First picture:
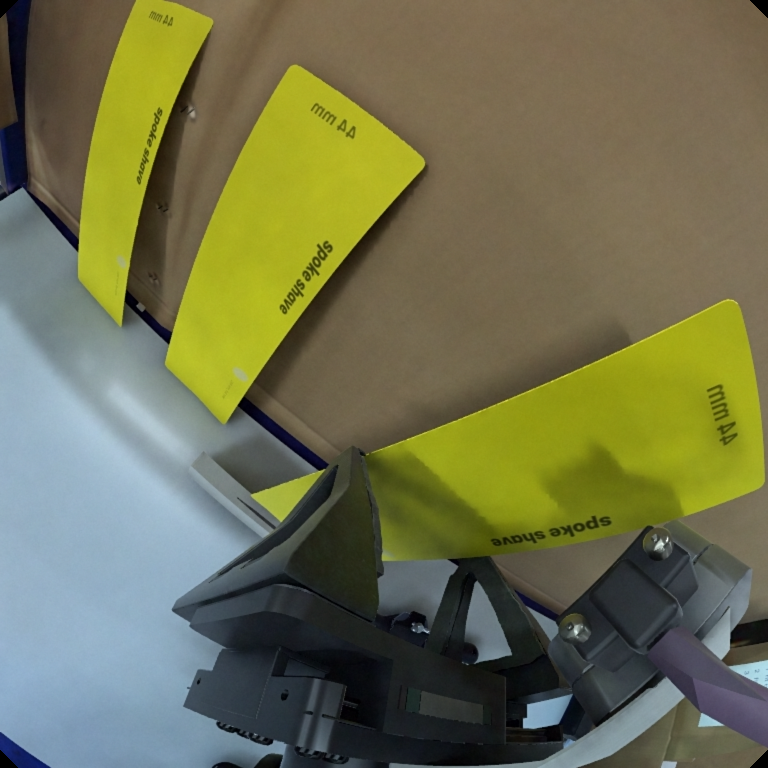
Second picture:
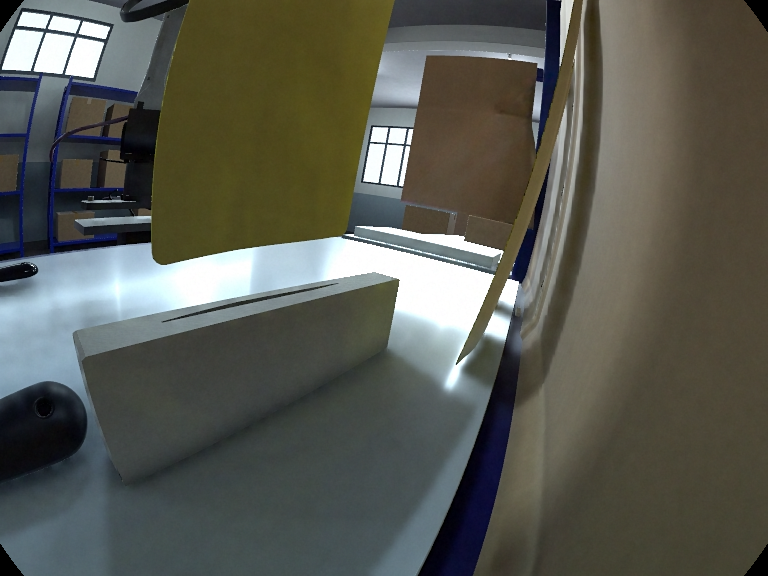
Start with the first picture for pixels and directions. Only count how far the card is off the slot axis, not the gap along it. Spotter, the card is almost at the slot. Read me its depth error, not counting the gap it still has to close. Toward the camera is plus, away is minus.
-4.2 mm
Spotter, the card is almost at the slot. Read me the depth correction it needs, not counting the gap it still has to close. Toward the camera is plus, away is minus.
+4.2 mm
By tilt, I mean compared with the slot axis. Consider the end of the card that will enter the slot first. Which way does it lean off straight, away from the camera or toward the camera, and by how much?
Toward the camera, 6°
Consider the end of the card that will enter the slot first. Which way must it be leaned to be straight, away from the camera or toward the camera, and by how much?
Away from the camera, 6°
